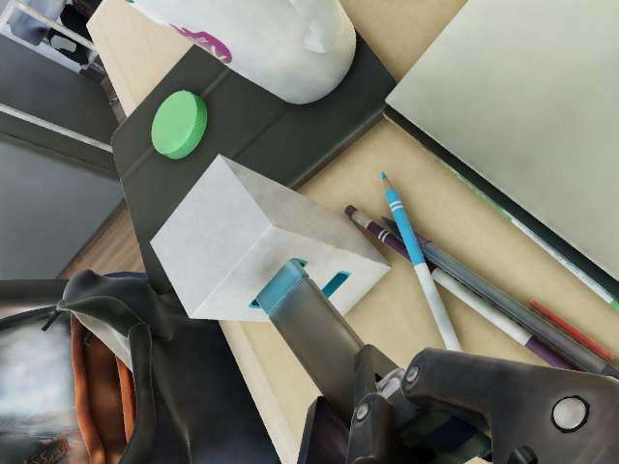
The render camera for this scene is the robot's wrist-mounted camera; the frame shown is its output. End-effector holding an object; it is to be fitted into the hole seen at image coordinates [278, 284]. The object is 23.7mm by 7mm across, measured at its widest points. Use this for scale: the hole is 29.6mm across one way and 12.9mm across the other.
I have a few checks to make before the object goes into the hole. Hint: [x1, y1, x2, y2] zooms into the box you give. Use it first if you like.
[150, 160, 420, 430]
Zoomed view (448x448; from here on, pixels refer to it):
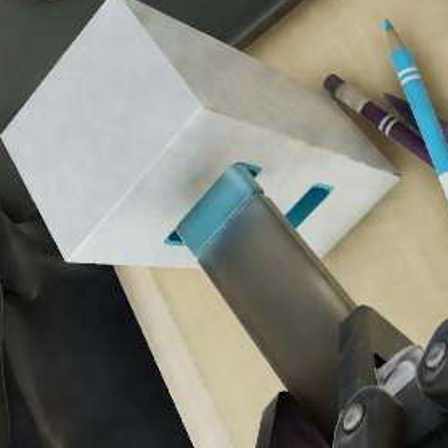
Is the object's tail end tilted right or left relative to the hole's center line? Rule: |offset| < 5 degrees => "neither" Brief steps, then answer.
Leading end at [208, 196]
50 mm back along its center line: [328, 356]
If it were straight, that would be at [322, 360]
The difference has a component of 7.6 px right
At about 4.6 px/mm, that's 7.6 / 4.6 = 1.7 mm
Its tail end leans asin(1.7 / 50) = 2° that way, so its leading end points left
Answer: neither
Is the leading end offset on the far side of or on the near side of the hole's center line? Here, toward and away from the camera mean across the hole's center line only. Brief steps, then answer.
Leading end at [208, 196], hole at [213, 205]
Gap along the axis ≈ 6.1 mm
Pushed straight in, it lands at [196, 179]
Its miss has a component of 31.1 px to the near side
Scale that way ≈ 1.82 px/mm
Offset = 31.1 / 1.82 = 17.1 mm
Answer: Near side
